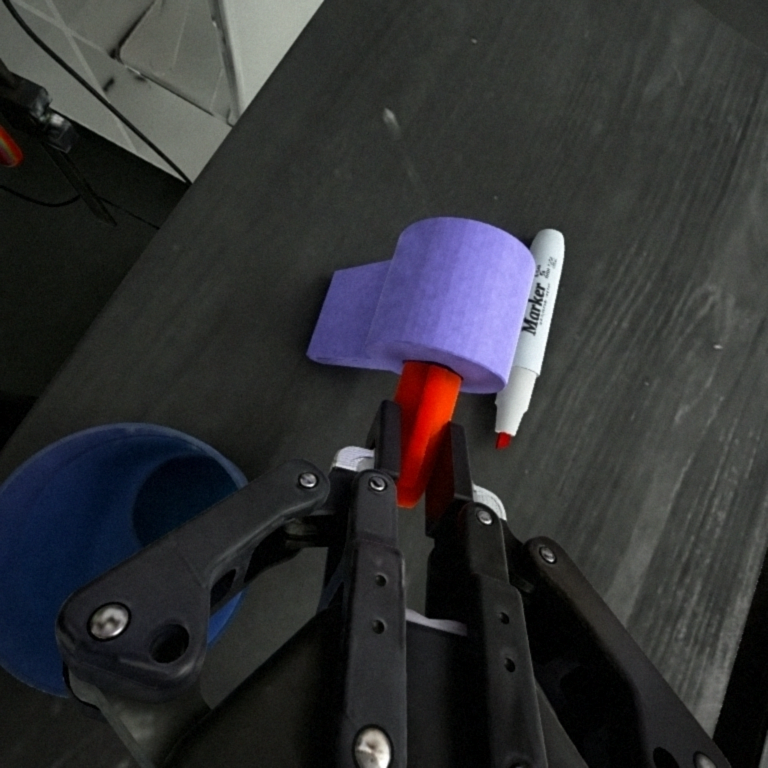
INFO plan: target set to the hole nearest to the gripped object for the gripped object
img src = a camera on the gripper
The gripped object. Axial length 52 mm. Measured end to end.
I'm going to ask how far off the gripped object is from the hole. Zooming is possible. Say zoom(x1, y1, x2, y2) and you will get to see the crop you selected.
zoom(330, 320, 530, 520)
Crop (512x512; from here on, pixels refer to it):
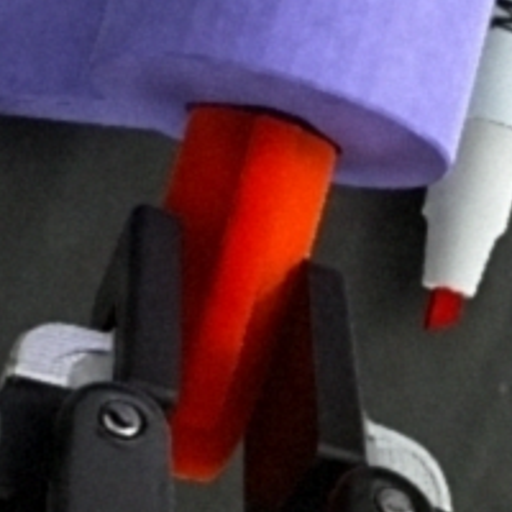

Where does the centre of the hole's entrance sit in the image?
(263, 128)

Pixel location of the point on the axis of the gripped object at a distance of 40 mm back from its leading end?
(190, 391)

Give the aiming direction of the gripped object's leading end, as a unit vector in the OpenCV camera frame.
[0.29, -0.93, 0.22]

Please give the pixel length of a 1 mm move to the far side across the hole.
1.6

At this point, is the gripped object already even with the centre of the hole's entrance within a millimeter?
yes

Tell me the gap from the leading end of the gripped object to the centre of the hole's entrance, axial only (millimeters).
0.7 mm

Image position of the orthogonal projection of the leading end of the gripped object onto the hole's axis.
(262, 132)

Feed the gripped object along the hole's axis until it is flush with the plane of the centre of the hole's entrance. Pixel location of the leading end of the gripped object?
(266, 125)

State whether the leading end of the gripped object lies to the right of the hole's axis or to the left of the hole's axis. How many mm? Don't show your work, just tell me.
right, 0.2 mm

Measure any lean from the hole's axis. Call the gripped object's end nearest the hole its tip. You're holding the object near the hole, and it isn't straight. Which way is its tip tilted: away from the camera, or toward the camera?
away

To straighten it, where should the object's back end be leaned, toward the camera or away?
It should be leaned away from the camera.

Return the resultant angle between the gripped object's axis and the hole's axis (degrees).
1.9°
